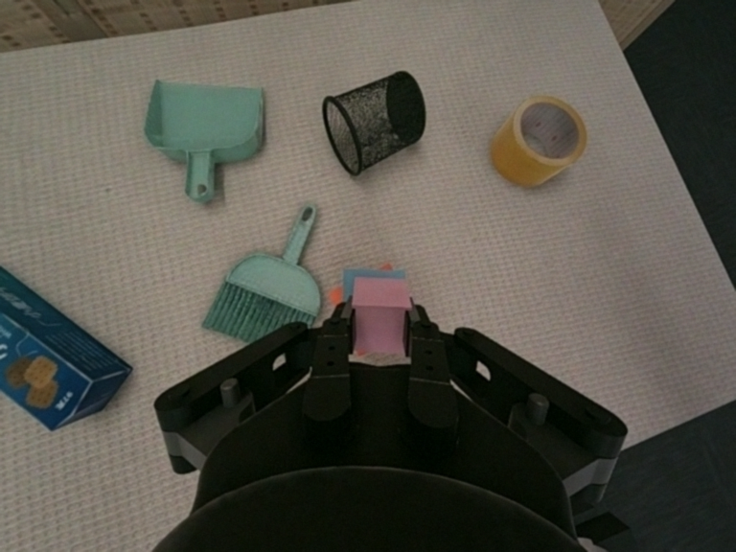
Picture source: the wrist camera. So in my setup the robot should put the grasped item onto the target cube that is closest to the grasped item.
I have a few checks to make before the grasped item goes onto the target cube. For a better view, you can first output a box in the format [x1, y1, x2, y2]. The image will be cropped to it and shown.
[310, 230, 450, 370]
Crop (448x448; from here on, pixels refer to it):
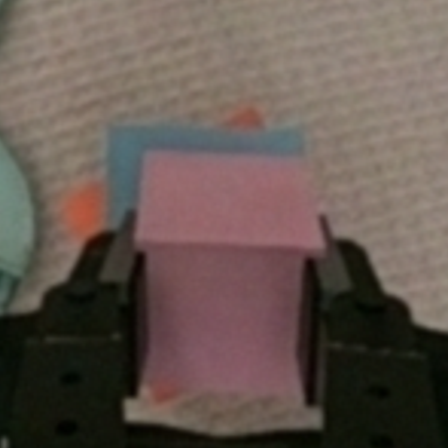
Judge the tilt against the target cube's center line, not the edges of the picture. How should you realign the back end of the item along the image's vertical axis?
Tilt it up
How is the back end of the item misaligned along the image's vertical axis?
Tilted down
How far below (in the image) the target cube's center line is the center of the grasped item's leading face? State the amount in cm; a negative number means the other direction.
-0.05
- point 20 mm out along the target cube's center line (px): [214, 223]
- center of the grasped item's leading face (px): [223, 222]
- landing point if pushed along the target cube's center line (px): [216, 225]
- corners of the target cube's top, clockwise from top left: [106, 123], [305, 129], [307, 334], [99, 331]
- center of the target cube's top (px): [205, 227]
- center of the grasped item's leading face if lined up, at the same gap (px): [212, 224]
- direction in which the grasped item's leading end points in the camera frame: [0.06, -0.44, 0.90]
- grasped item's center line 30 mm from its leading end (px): [221, 305]
